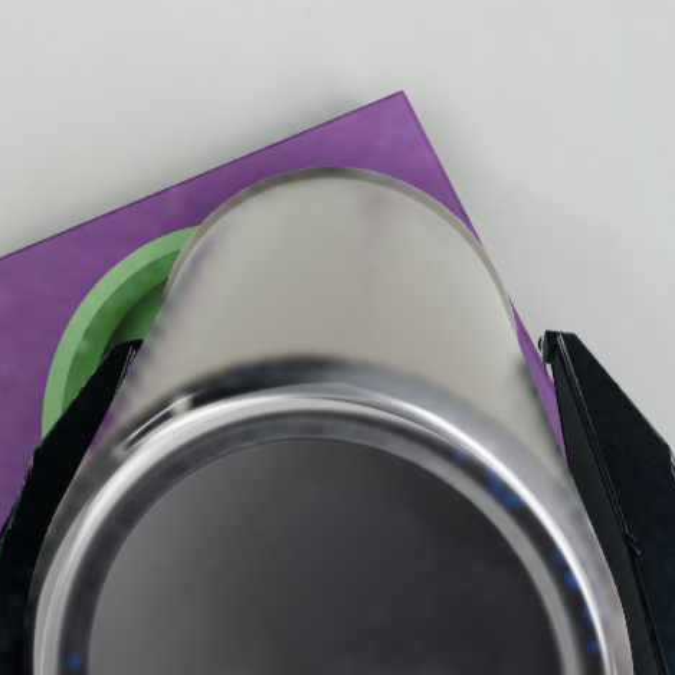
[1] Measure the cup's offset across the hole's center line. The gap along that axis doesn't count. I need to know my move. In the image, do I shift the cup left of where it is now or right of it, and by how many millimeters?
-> Left of it, 21.2 mm

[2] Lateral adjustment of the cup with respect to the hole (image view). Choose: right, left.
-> Left

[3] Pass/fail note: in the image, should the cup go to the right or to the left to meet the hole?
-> To the left

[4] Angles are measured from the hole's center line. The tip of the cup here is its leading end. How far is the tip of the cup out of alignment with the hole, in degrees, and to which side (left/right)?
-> 2 degrees, right

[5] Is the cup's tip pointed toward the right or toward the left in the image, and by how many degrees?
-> Toward the right, 2°

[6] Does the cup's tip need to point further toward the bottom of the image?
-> Yes

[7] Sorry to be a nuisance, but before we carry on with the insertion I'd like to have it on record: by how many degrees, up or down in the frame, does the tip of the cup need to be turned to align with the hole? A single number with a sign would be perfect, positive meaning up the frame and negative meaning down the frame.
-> -22°

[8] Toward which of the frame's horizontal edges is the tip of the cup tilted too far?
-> Toward the top edge

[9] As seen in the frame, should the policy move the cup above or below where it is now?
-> Below

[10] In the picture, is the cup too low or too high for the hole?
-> It's too high in the picture.

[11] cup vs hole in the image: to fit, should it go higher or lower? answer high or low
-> low
